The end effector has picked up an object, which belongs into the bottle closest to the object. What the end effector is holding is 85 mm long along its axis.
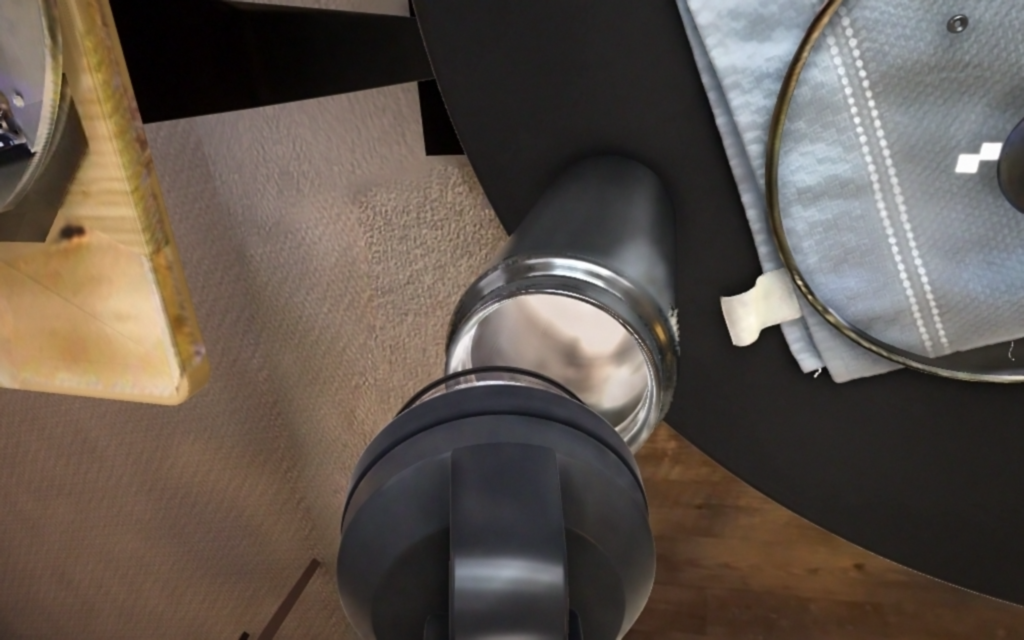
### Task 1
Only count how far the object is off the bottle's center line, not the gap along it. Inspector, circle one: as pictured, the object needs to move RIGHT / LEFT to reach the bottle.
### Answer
Right

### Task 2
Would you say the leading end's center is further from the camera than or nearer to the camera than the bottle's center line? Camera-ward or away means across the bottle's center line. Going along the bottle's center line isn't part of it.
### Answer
Further

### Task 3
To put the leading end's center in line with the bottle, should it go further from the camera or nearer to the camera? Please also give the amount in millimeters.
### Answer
Nearer, 11 mm

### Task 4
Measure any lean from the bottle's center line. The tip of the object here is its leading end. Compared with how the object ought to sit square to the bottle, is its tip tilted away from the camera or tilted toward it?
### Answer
Away from the camera

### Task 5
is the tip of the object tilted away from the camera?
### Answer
yes

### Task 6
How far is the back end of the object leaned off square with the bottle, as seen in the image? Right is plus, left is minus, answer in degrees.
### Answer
14°

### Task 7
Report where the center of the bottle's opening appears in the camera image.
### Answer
(548, 391)

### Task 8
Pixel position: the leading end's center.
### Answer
(494, 463)

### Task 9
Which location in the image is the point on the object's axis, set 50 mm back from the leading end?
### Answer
(499, 594)

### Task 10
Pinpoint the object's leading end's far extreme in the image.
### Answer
(466, 549)

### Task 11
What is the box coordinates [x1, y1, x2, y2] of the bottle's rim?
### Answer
[449, 295, 654, 476]

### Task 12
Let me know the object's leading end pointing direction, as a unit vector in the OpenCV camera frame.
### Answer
[-0.05, -0.38, 0.92]

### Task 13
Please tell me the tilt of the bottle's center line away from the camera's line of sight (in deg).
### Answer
32°

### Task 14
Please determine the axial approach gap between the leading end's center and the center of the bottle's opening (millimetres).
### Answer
31 mm

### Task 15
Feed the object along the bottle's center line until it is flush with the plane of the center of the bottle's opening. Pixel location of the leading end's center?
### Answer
(516, 408)

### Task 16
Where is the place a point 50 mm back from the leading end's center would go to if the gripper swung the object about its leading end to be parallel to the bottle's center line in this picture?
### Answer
(441, 595)
